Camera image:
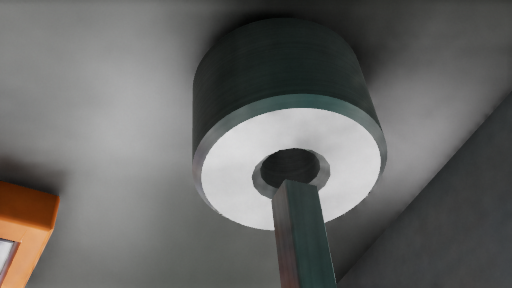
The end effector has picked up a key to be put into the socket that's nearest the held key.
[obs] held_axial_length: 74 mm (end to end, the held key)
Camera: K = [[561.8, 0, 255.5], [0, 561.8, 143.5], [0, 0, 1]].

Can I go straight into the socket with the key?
Yes. It's lined up and straight, so push it straight in.
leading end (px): (293, 192)
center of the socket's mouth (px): (291, 175)
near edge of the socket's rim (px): (287, 150)
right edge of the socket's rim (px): (328, 170)
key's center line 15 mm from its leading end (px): (302, 250)
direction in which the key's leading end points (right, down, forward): [-0.07, -0.71, 0.70]
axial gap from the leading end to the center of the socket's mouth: 5 mm
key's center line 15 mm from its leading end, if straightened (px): (303, 249)
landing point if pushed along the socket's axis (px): (291, 175)
